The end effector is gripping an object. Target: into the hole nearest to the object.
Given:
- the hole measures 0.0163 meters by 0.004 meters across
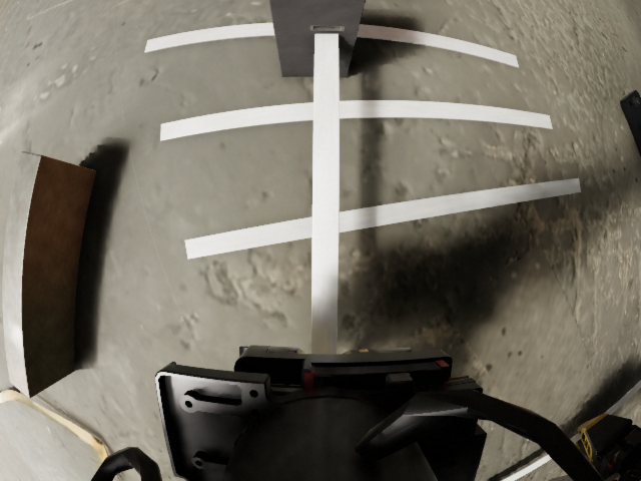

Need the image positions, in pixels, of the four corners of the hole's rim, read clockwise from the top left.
(313, 26), (341, 26), (341, 30), (313, 30)

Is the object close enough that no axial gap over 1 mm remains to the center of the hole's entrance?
yes

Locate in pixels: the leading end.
(326, 34)

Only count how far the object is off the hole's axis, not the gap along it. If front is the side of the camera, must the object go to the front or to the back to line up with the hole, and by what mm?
To the front, 5.7 mm.

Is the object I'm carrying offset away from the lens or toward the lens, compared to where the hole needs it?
It's offset away from the lens.

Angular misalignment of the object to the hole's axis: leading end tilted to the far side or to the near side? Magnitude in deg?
near side, 3°

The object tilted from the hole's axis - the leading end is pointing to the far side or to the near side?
near side

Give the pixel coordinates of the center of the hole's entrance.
(327, 28)

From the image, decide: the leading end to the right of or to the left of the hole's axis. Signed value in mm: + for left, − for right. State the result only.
0.4

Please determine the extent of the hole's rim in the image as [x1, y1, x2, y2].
[313, 26, 341, 30]

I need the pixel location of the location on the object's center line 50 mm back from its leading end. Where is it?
(326, 108)

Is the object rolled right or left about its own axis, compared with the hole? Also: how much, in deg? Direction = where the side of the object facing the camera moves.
left, 4°

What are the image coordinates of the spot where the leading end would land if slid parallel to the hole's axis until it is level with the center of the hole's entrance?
(326, 33)

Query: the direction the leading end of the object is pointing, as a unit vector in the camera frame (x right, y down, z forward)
[0.01, -1.00, -0.08]

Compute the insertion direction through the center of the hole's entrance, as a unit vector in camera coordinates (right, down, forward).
[0.00, -1.00, -0.02]

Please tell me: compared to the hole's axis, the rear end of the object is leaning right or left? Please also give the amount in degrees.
left, 1°

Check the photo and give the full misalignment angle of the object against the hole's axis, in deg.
3°
